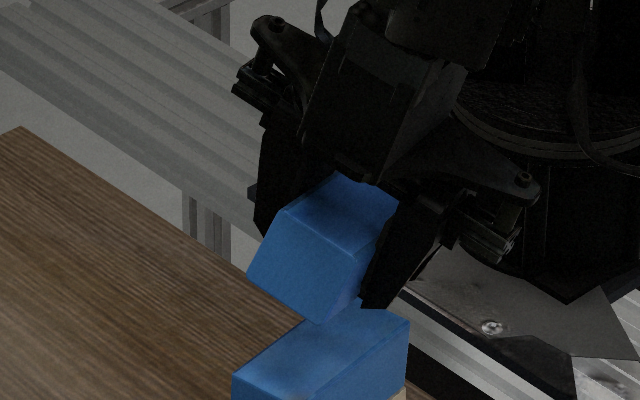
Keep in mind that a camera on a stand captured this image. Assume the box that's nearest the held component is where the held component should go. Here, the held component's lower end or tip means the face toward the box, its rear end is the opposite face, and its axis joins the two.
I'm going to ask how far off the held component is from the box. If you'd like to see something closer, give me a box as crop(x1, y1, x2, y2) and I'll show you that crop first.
crop(150, 100, 450, 400)
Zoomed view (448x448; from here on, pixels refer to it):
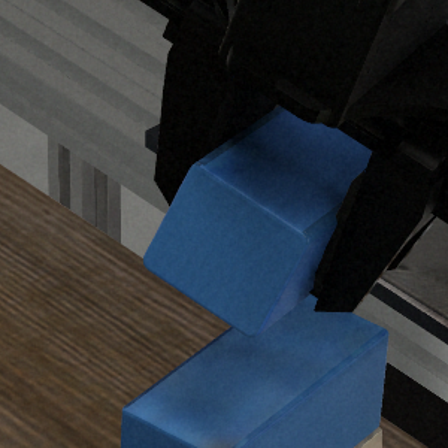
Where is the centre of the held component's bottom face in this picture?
(259, 256)
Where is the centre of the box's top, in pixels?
(257, 366)
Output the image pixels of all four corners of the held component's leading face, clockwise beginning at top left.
(138, 266), (266, 175), (373, 246), (252, 343)
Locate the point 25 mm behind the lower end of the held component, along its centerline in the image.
(303, 166)
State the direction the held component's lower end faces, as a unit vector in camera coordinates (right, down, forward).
[-0.38, 0.78, 0.50]
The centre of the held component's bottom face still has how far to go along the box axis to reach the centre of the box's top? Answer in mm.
31.2 mm
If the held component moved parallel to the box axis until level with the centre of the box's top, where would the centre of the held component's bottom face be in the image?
(256, 367)
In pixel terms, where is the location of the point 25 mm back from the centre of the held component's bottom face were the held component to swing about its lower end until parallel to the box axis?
(262, 162)
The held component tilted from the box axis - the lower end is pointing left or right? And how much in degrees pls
Left, 21 deg
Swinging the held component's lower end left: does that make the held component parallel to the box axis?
No
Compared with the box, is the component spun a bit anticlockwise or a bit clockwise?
anticlockwise
